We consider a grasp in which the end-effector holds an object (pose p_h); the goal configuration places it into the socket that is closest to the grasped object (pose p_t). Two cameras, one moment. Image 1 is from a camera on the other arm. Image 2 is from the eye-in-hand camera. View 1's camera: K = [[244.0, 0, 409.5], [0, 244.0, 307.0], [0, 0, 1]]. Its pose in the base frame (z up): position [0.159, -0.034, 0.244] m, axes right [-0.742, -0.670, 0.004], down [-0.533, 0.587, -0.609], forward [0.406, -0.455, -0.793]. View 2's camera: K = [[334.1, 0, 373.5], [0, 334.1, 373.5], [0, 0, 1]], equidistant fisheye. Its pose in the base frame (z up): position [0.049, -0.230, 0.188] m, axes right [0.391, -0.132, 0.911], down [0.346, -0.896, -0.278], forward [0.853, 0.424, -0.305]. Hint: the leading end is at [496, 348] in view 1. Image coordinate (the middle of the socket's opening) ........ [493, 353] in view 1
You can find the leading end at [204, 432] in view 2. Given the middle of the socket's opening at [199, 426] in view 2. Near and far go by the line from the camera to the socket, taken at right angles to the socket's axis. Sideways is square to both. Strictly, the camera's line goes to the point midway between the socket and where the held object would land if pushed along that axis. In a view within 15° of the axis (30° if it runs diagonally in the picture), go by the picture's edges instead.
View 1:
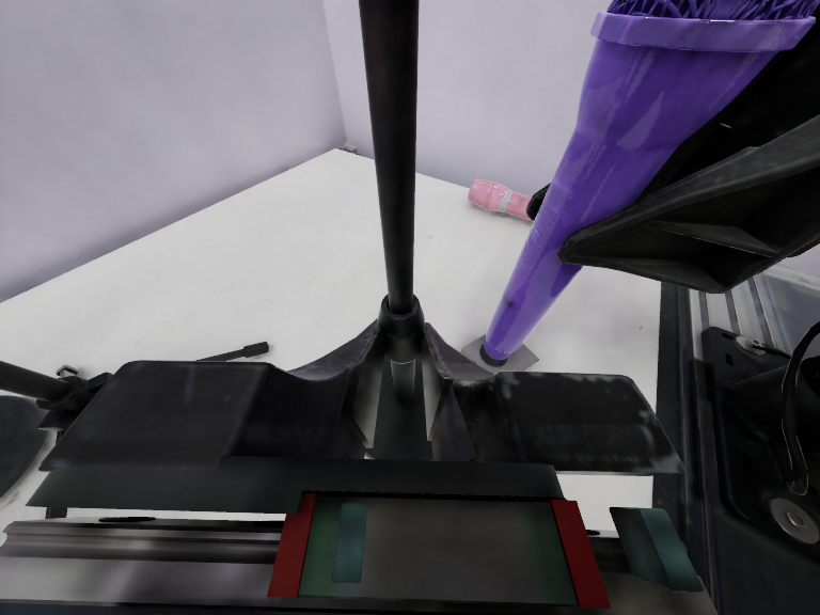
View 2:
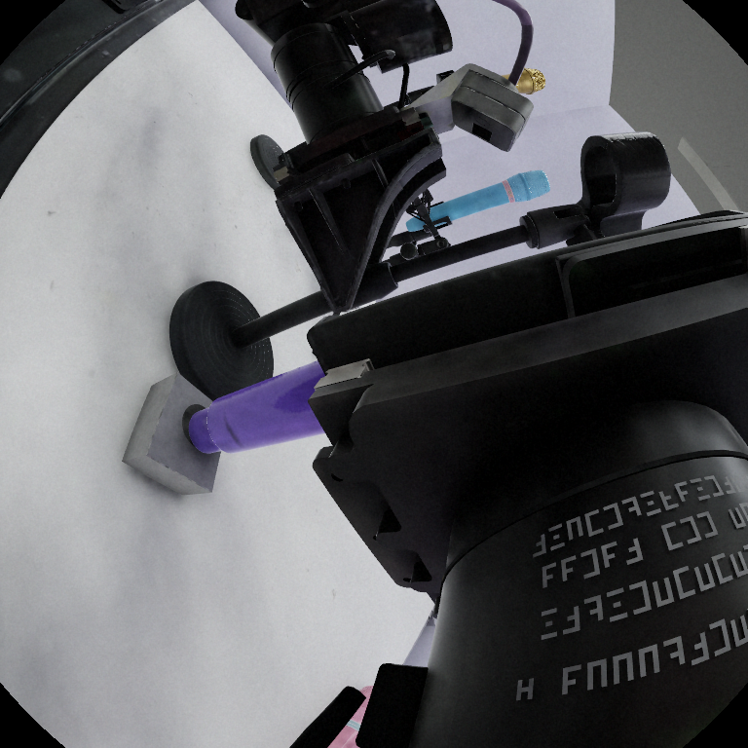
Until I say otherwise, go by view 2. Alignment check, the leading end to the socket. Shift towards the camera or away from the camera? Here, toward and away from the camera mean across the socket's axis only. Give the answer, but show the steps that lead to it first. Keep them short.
View 2: leading end at [204, 432], socket at [199, 426]
View 1: leading end at [496, 348], socket at [493, 353]
Let g be the gap along the axis, d the offset away from view 2's camera, and s the offset downward in view 2
s ≈ 4.2 mm
In view 2 it looks 1.6 mm out along the axis: 0.66 g + 0.75 d - 0.01 s = 1.6
In view 1 it looks 0.0 mm across the axis (right is positive): -0.93 d - 0.35 s = 0.0
Solving: g = 4.3 mm, d = -1.6 mm
Final answer: Away
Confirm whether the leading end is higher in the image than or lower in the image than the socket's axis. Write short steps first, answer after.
Leading end at [204, 432], socket at [199, 426]
Gap along the axis ≈ 4.3 mm
Pushed straight in, it lands at [199, 433]
Its miss has a component of 7.2 px down in the image
Scale that way ≈ 1.7 px/mm
Offset = 7.2 / 1.7 = 4.2 mm
Final answer: Lower
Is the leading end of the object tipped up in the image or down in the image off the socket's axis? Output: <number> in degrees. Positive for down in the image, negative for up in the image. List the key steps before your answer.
Leading end at [204, 432]
50 mm back along its center line: [267, 413]
If it were straight, that would be at [267, 414]
The difference has a component of 0.5 px up in the image
At about 2.01 px/mm, that's 0.5 / 2.01 = 0.2 mm
Its rear end leans asin(0.2 / 50) = 0° that way
Final answer: 0
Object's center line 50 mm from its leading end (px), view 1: [514, 318]
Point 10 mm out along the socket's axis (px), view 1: [496, 348]
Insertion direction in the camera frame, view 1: [0.00, 0.61, 0.79]
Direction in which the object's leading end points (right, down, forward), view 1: [0.00, 0.61, 0.80]
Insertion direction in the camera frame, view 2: [-0.91, 0.28, 0.30]
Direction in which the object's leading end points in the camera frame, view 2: [-0.91, 0.28, 0.30]
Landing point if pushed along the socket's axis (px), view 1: [495, 350]
